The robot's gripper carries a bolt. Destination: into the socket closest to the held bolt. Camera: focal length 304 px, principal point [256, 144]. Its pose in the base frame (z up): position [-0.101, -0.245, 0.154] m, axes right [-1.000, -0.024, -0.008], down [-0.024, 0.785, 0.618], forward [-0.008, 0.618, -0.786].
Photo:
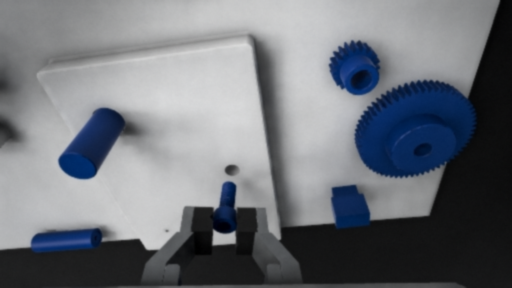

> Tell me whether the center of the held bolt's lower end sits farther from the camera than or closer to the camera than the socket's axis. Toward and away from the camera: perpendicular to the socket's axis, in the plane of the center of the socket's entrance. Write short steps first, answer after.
Leading end at [229, 186], socket at [232, 170]
Gap along the axis ≈ 11.3 mm
Pushed straight in, it lands at [230, 172]
Its miss has a component of 2.0 px farther from the camera
Scale that way ≈ 1.21 px/mm
Offset = 2.0 / 1.21 = 1.7 mm
Answer: Farther
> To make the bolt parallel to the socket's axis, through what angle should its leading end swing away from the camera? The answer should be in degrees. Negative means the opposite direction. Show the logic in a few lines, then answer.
If it were straight, the bolt would be seen about 46° from end-on
It's seen about 45° from end-on
Its back end leans 46 - 45 = 1° closer to the camera, so its leading end points farther from the camera
Answer: -1
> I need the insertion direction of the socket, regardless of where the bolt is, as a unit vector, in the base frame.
[0.00, 0.00, -1.00]
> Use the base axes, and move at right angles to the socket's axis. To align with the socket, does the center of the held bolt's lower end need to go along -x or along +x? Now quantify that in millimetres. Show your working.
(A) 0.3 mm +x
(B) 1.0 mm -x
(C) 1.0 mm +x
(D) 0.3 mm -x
Move right ≈ 0.8 mm, along [-0.99, 0.10, 0.00]
Move farther from the camera ≈ -1.6 mm, along [0.10, 0.99, 0.00]
x: 0.8 × -0.99 + -1.6 × 0.1 = -1.0 mm
Answer: B
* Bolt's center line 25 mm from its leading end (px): [225, 221]
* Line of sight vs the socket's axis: 43°
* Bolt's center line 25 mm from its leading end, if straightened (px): [225, 221]
